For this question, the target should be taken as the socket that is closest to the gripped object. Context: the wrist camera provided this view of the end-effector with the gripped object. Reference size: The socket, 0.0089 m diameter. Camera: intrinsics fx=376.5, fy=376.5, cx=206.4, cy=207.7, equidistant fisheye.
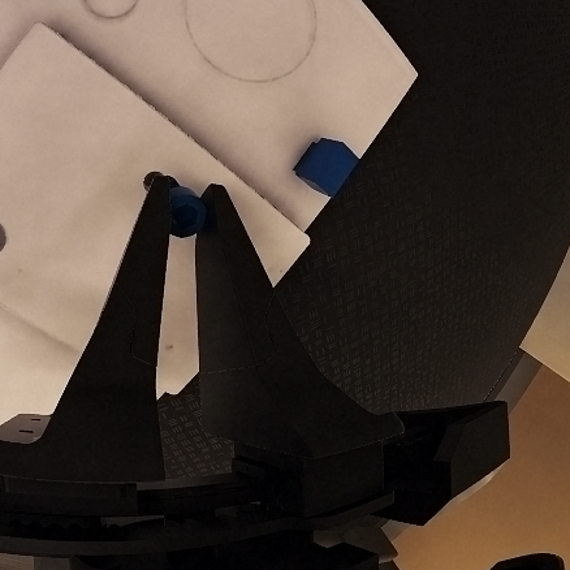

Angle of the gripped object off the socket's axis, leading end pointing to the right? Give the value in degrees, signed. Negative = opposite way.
-3

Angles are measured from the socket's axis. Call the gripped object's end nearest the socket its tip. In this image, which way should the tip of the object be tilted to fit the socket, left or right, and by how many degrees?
Right, 3 degrees

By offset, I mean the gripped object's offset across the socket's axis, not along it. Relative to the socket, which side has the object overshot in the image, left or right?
Right

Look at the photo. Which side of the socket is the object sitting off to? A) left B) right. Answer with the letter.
B

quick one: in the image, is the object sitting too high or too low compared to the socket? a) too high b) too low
a

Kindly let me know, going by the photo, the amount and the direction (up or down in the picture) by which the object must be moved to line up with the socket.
Down, 2.7 mm

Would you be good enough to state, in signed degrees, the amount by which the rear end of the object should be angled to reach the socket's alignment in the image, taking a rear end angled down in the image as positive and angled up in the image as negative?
-5°

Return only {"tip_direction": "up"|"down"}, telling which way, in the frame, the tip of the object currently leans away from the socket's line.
{"tip_direction": "up"}

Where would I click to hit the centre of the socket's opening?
[155, 182]

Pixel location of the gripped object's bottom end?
[165, 186]

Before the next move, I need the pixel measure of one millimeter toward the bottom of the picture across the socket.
2.5

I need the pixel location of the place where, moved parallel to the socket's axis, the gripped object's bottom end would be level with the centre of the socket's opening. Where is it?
[158, 176]
